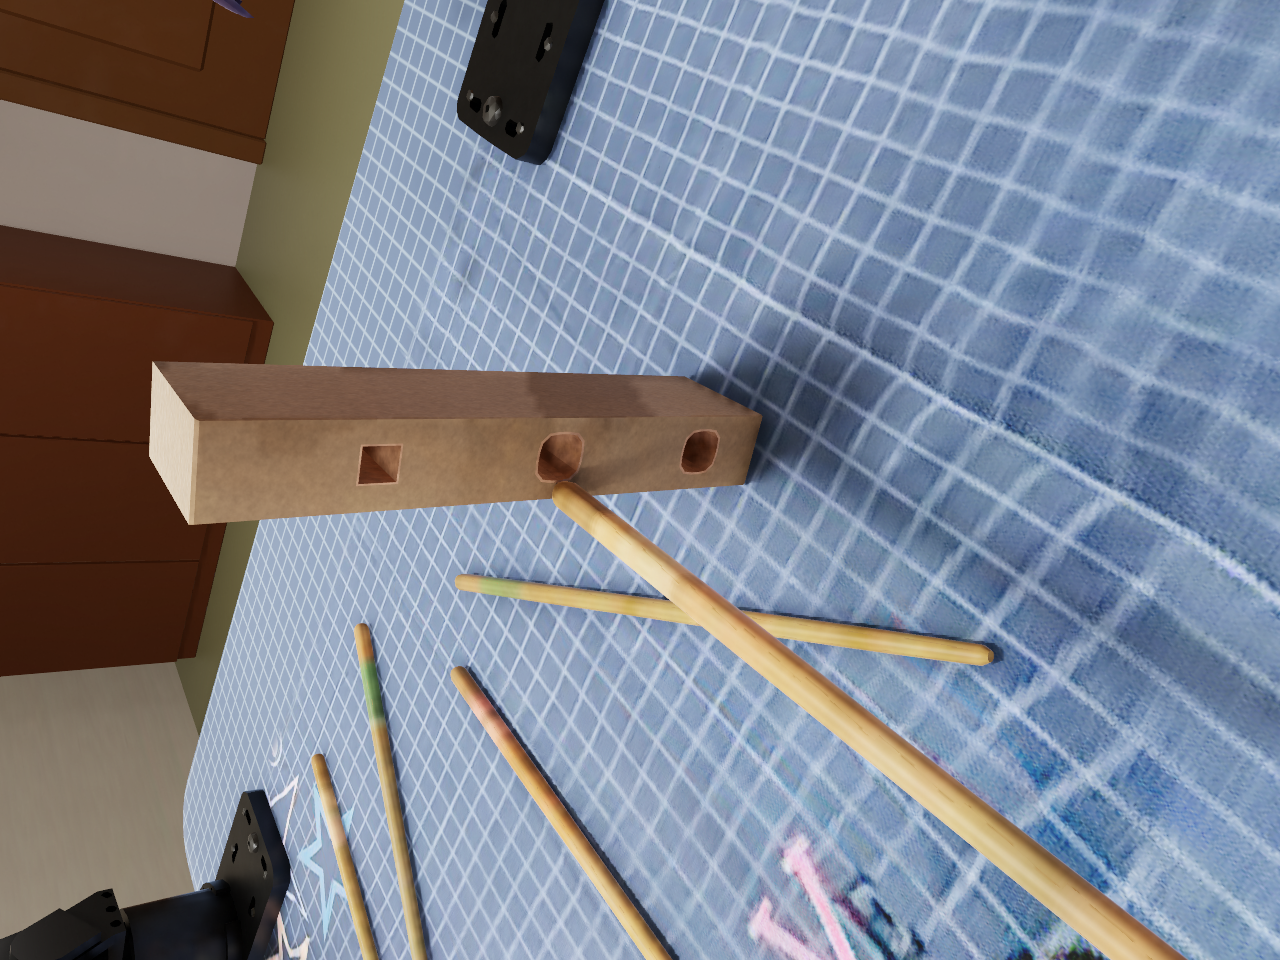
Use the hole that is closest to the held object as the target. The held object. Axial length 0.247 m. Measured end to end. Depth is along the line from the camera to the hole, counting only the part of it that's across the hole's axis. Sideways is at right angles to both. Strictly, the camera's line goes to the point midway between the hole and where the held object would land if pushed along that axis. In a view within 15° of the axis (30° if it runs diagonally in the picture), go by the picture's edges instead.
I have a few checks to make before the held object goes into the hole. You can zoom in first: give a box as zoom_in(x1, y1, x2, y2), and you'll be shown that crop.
zoom_in(480, 380, 670, 570)
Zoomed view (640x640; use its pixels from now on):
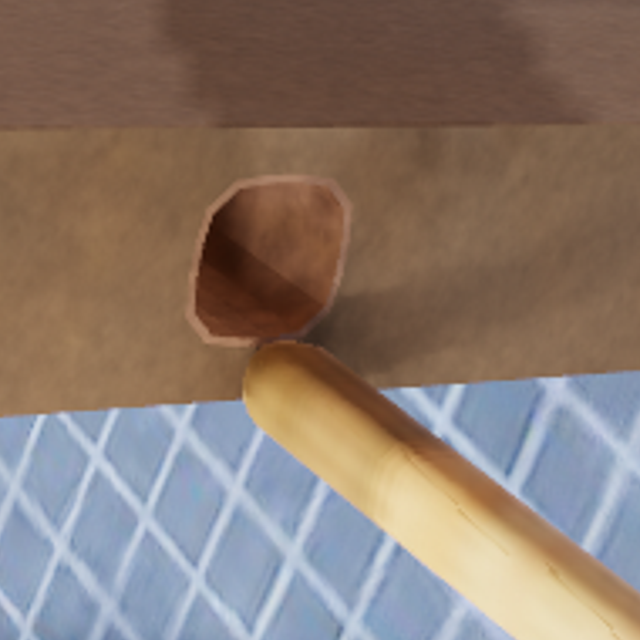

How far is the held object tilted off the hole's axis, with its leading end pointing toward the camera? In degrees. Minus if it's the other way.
-0.8

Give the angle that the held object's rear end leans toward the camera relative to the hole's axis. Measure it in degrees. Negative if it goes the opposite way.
0.8

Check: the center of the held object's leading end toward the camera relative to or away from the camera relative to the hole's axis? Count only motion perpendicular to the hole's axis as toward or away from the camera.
away

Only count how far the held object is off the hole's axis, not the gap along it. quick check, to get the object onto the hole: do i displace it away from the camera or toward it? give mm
toward the camera, 5.7 mm

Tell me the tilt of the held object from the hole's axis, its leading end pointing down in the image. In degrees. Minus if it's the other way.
-1.0

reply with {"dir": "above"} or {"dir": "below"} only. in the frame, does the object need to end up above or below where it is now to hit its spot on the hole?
{"dir": "above"}

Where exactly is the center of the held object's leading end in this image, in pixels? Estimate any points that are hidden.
[270, 371]

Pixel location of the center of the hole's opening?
[270, 261]

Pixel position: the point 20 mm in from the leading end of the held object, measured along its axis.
[410, 483]

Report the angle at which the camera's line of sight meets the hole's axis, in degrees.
40.2°

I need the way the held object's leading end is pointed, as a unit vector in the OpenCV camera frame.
[-0.57, -0.40, 0.72]

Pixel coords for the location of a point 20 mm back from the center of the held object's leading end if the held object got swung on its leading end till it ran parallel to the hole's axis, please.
[416, 481]

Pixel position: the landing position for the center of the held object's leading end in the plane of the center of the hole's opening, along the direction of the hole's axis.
[263, 366]
